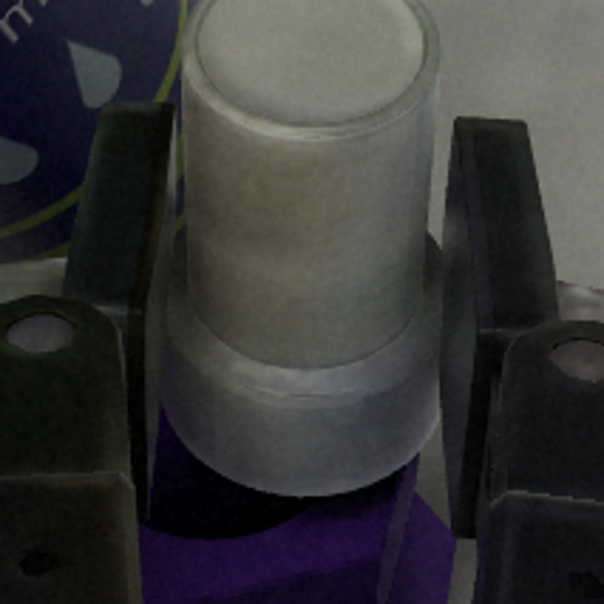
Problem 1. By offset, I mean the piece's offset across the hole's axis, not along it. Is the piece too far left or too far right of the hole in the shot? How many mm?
Right, 9.3 mm
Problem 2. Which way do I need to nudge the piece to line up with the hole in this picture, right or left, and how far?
Left, 9.3 mm
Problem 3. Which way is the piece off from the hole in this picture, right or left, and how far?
Right, 9.3 mm
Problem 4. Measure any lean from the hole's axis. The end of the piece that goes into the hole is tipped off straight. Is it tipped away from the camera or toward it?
toward
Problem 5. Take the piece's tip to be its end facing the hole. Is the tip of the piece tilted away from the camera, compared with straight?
No
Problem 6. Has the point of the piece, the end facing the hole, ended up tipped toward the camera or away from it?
Toward the camera
